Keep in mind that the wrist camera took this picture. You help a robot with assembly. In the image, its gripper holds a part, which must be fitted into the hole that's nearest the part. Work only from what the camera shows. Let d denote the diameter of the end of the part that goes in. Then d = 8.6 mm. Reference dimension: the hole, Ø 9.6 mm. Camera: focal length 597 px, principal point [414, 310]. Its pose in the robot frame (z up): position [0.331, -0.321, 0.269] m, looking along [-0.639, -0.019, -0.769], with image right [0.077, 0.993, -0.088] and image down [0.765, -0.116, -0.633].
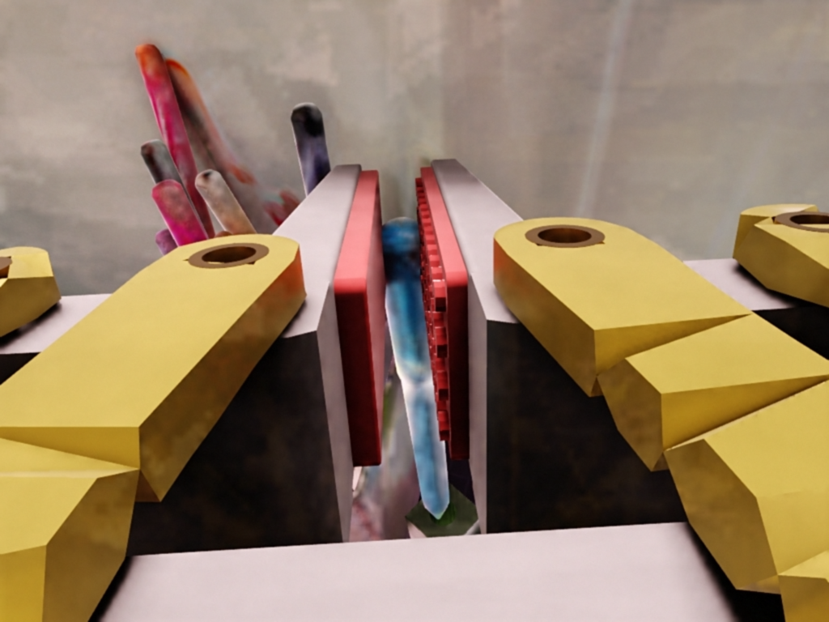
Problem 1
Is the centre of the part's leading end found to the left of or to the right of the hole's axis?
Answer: left

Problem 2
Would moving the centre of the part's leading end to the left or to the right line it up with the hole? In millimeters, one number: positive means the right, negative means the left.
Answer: +2

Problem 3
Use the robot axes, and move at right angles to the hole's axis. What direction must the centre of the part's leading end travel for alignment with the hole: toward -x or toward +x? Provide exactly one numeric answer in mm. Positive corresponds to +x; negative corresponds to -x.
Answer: -4

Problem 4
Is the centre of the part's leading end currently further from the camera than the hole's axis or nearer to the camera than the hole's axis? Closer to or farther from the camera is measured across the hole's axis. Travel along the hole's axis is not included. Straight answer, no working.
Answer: nearer

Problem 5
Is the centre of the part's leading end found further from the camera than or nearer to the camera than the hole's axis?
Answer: nearer

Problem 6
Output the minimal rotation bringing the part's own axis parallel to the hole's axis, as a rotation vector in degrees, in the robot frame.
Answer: [1, 1, 0]

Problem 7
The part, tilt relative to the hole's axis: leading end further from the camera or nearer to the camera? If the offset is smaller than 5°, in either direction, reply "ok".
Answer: ok

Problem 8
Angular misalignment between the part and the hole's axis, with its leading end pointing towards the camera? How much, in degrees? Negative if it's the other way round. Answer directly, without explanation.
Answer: +1

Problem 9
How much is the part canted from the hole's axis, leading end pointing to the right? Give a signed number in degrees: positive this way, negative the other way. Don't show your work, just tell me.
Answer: -1

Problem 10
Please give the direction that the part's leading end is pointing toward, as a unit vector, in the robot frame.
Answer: [0.02, -0.01, -1.00]

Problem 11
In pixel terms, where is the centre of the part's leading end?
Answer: [438, 516]

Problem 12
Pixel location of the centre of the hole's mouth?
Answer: [442, 512]

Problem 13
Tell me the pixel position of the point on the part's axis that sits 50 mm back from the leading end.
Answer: [429, 446]

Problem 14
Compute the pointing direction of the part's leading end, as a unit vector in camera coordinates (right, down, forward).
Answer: [0.08, 0.65, 0.76]

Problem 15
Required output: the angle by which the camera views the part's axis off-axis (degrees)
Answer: 22°

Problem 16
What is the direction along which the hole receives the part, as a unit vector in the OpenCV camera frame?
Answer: [0.09, 0.63, 0.77]

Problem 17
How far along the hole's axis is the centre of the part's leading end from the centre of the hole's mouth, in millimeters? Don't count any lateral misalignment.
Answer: 7 mm

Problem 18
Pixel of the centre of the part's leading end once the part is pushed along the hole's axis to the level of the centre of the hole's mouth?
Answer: [439, 524]

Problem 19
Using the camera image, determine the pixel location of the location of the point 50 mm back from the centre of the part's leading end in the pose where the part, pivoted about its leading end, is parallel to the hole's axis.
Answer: [427, 450]
